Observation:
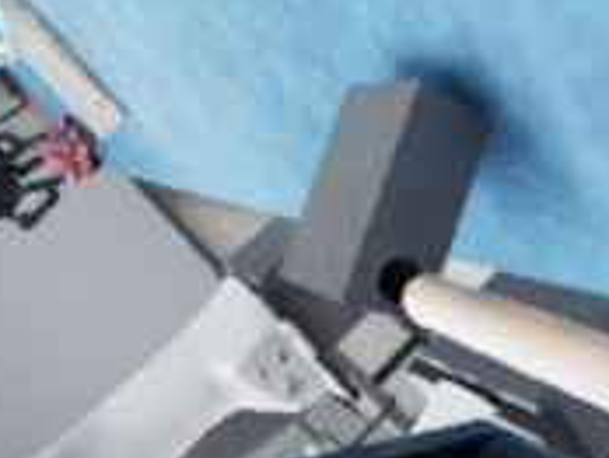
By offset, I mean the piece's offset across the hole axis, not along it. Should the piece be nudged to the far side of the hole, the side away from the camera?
Yes

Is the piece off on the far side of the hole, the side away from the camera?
No

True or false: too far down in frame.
True

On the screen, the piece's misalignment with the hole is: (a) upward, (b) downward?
(b) downward

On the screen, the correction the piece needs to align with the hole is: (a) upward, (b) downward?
(a) upward

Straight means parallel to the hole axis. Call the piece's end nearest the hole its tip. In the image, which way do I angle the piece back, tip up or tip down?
Tip down
